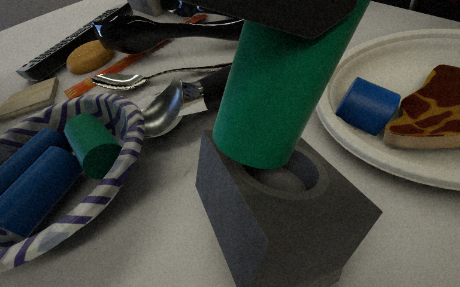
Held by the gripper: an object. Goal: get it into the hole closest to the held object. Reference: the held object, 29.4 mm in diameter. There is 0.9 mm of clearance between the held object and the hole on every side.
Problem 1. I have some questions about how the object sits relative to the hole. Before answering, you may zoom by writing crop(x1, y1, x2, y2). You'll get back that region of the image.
crop(160, 0, 410, 250)
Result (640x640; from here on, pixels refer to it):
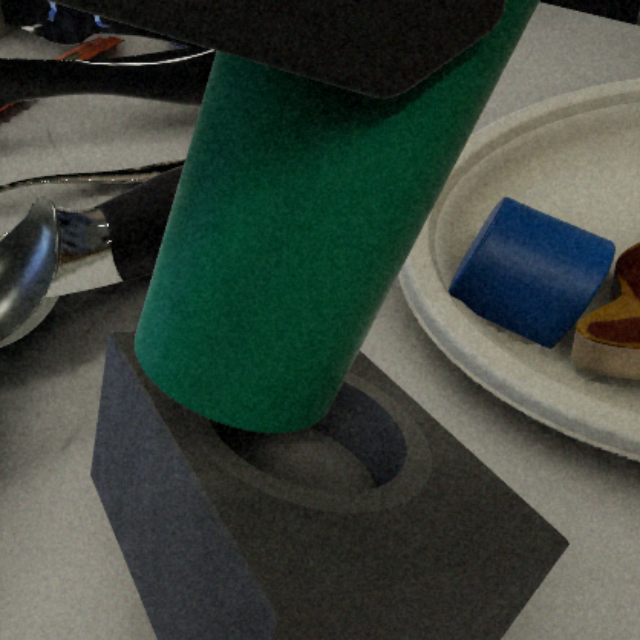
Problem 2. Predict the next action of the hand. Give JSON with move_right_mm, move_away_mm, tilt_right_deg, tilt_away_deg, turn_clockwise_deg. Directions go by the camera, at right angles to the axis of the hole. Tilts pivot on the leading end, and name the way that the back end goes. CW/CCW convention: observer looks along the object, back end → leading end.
{"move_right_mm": 12.5, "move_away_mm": 4.8, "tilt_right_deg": -6, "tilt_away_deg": -1, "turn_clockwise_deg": 0}
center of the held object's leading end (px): (232, 366)
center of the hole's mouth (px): (305, 419)
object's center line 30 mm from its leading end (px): (312, 164)
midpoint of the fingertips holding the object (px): (351, 32)
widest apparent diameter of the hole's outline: 210 px
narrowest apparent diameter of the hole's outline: 114 px
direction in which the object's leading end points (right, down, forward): [-0.27, 0.80, 0.53]
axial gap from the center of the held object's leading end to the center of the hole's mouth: 8.2 mm
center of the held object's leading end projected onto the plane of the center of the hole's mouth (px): (221, 412)
